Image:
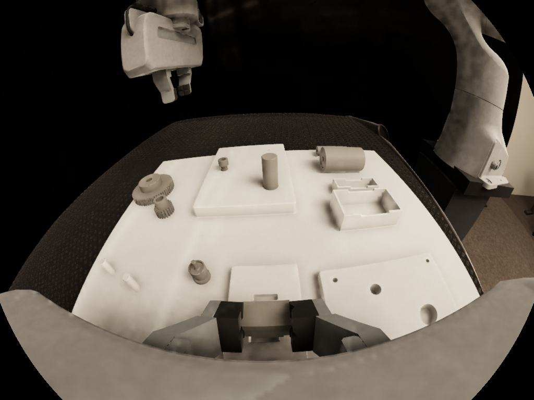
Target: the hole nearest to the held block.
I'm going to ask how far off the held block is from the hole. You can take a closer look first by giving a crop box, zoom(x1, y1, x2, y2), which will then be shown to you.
zoom(200, 270, 300, 370)
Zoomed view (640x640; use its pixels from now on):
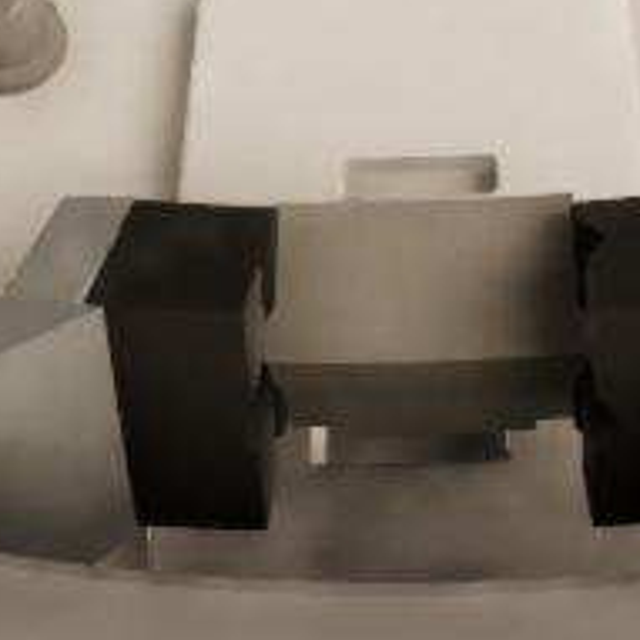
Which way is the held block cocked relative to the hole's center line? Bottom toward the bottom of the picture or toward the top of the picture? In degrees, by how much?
Down, 4 degrees
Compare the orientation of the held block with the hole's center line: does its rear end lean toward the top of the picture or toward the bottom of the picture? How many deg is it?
Up, 4 degrees
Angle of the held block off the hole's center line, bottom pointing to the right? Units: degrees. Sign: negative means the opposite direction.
-2
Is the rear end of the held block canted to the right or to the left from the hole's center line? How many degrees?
Right, 2 degrees
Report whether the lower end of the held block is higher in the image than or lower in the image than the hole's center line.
Lower
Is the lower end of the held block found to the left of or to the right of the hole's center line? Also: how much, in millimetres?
Right, 3.1 mm
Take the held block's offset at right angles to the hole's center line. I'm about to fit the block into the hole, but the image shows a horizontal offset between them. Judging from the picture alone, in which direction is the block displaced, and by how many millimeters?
Right, 3.1 mm.
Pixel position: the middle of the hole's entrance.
(409, 416)
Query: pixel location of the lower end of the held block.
(432, 390)
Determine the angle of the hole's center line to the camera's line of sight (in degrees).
13 degrees
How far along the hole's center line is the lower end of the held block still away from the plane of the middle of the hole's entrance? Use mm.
Can't tell exactly from nearly end-on: probably 14 to 28 mm. A side view would help.
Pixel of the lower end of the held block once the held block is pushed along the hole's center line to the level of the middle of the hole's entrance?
(441, 429)
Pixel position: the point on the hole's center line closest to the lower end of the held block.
(395, 376)
